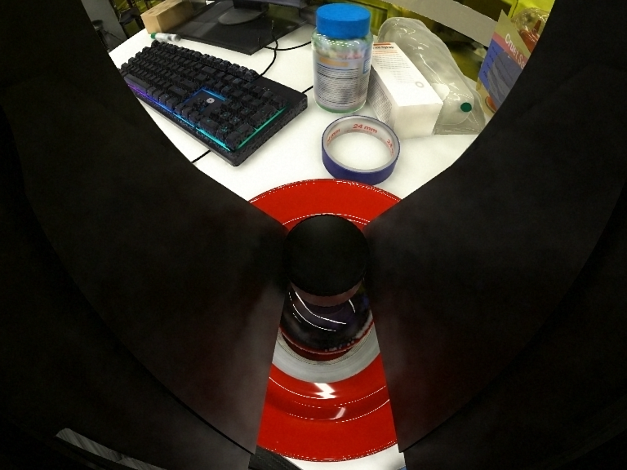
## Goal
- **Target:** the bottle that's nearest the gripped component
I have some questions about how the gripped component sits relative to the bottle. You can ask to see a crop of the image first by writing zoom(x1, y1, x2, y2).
zoom(240, 180, 390, 330)
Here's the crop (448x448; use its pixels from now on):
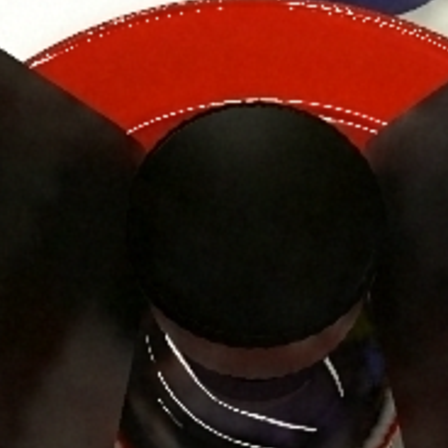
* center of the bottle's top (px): (255, 325)
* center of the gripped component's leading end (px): (256, 270)
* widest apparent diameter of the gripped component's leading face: 222 px
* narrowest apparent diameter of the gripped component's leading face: 210 px
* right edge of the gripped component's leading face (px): (367, 267)
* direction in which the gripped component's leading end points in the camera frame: [0.04, 0.39, 0.92]
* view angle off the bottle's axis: 12 degrees
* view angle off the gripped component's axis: 16 degrees
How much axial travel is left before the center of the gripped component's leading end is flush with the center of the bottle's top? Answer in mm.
Unclear from nearly end-on: about 10 to 23 mm. A look from the side would settle it.
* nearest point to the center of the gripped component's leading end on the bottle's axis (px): (256, 292)
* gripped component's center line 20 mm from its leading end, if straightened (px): (258, 215)
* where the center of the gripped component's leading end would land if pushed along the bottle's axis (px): (254, 306)
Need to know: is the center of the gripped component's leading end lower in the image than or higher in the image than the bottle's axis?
higher
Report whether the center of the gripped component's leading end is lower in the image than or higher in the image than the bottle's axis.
higher
